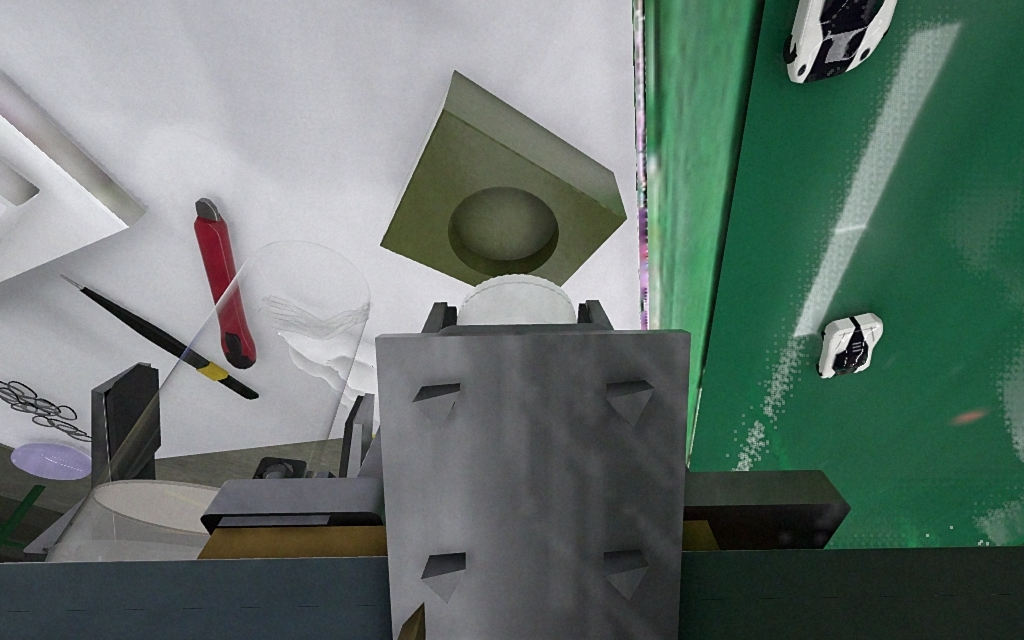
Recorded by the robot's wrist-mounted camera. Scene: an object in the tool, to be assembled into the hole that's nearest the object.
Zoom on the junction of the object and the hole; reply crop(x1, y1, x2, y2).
crop(380, 120, 660, 400)
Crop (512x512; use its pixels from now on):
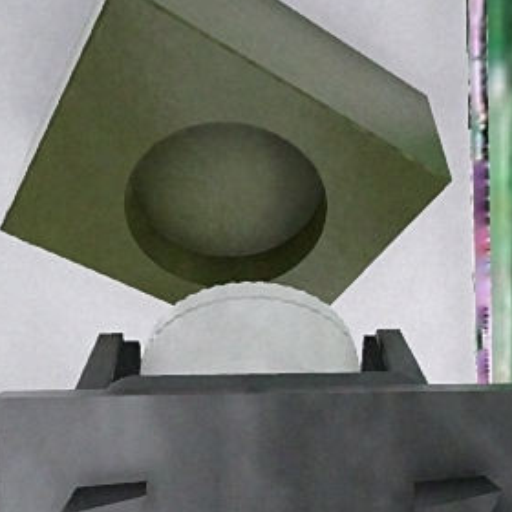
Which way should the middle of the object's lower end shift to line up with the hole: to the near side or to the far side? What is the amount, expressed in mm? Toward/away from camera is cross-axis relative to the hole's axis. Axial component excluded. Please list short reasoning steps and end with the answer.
Leading end at (249, 360), hole at (225, 213)
Gap along the axis ≈ 36.7 mm
Pushed straight in, it lands at (250, 233)
Its miss has a component of 19.2 px to the far side
Scale that way ≈ 3.79 px/mm
Offset = 19.2 / 3.79 = 5.1 mm
Answer: near side, 5.1 mm
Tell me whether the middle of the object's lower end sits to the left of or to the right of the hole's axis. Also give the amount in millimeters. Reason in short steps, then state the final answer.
Leading end at (249, 360), hole at (225, 213)
Gap along the axis ≈ 36.7 mm
Pushed straight in, it lands at (250, 233)
Its miss has a component of 25.1 px right
Scale that way ≈ 4.72 px/mm
Offset = 25.1 / 4.72 = 5.3 mm
Answer: right, 5.3 mm
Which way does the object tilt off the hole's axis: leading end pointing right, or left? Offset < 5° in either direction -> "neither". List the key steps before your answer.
Leading end at (249, 360)
10 mm back along its center line: (250, 403)
If it were straight, that would be at (249, 403)
The difference has a component of 1.2 px right
At about 5.78 px/mm, that's 1.2 / 5.78 = 0.2 mm
Its tail end leans asin(0.2 / 10) = 1° that way, so its leading end points left
Answer: neither
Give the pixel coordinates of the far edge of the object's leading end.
(246, 425)
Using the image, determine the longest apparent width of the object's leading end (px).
211 px
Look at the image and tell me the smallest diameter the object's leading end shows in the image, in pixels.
144 px
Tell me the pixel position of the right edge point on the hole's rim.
(326, 215)
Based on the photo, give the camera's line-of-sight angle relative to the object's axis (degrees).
47°
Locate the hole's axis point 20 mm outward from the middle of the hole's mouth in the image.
(223, 277)
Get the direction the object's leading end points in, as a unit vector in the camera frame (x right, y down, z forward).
[-0.01, -0.74, 0.67]
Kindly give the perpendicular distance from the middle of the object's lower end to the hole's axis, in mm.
7.4 mm
